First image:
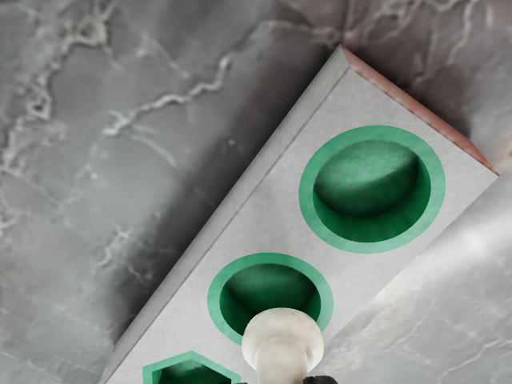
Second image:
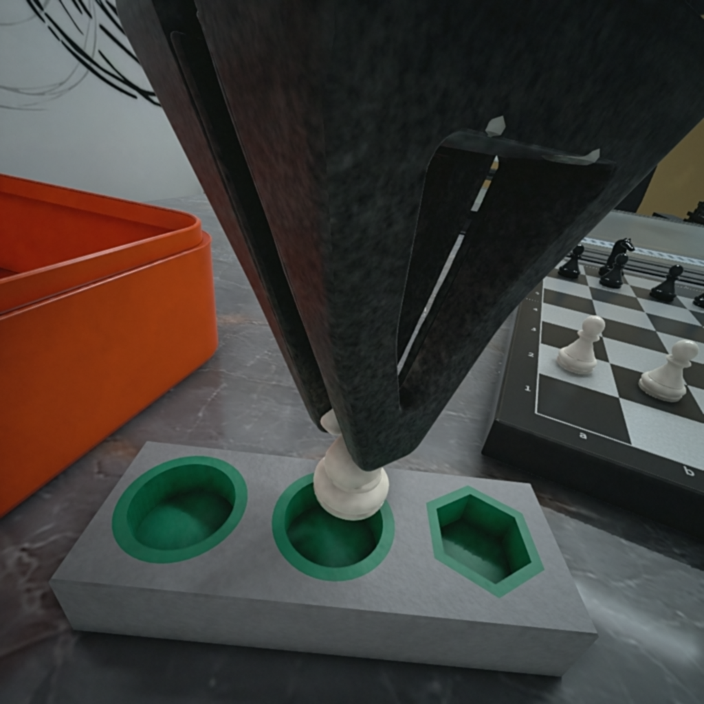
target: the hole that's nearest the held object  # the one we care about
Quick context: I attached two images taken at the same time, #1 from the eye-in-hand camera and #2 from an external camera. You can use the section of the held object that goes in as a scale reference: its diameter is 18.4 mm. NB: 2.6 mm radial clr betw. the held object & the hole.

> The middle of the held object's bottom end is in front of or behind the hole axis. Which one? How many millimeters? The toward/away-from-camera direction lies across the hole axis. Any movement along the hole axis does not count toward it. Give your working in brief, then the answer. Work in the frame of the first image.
The first image: leading end at (282, 333), hole at (269, 305)
The second image: leading end at (348, 491), hole at (334, 518)
Let g be the gap along the axis, d the offset away from the first image's camera, and s the offset to the right in the first image
s ≈ 3.1 mm
In the first image it looks 6.2 mm out along the axis: 0.64 g + 0.76 d - 0.02 s = 6.2
In the second image it looks 2.6 mm across the axis (right is positive): 0.8 d - 0.6 s = 2.6
Solving: g = 3.2 mm, d = 5.6 mm
Final answer: Behind, 5.6 mm
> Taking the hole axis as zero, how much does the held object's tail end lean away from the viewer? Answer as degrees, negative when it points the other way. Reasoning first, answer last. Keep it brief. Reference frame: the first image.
If it were straight, the held object would be seen about 43° from end-on
It's seen about 47° from end-on
Its tail end leans 47 - 43 = 4° away from the viewer, so its leading end points toward the viewer
Final answer: 4
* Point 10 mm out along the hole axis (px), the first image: (268, 335)
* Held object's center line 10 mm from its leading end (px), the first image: (282, 368)
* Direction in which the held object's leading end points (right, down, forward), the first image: [0.04, -0.52, 0.85]
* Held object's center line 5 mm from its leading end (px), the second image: (352, 477)
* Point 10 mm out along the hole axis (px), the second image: (338, 490)
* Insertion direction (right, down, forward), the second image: [-0.12, 0.85, 0.51]
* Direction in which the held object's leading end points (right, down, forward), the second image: [-0.17, 0.87, 0.47]
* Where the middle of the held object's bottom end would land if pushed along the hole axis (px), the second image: (347, 499)
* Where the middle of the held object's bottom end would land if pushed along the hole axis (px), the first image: (282, 324)
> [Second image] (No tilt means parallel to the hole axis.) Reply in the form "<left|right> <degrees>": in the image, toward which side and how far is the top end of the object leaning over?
right 3
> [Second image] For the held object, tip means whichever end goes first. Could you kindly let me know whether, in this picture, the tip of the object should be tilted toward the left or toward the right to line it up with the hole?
The tip should be tilted toward the right.
